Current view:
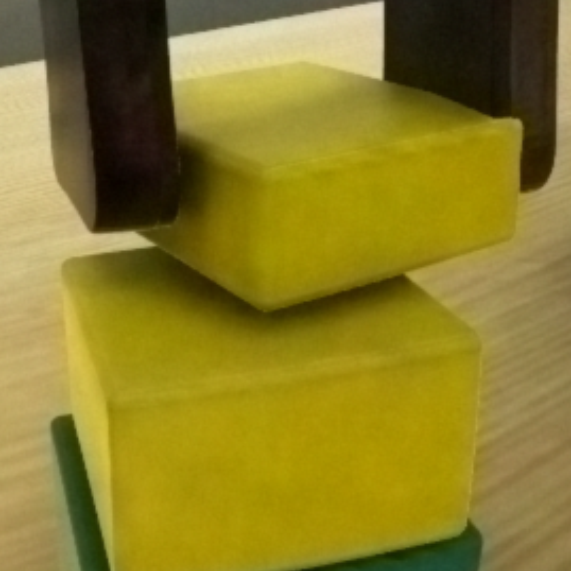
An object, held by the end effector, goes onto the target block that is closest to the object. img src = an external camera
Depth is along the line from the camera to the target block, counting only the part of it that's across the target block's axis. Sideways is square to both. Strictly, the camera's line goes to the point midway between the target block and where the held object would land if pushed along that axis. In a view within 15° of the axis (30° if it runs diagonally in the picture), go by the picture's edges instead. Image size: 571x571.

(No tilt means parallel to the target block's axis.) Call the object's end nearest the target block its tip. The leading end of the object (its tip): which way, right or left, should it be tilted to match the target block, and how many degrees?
Right, 3°

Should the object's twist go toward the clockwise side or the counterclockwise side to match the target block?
clockwise

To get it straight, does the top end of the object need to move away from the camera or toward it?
Away

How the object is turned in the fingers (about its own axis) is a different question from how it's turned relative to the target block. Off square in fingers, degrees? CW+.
-15°

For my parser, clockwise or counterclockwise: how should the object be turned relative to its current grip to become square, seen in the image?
clockwise

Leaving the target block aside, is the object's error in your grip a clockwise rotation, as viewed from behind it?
No

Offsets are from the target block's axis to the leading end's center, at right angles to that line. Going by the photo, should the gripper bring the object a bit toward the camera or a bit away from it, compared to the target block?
A bit toward the camera, 12 mm.

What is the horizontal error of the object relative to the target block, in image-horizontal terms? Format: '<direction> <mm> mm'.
right 4 mm
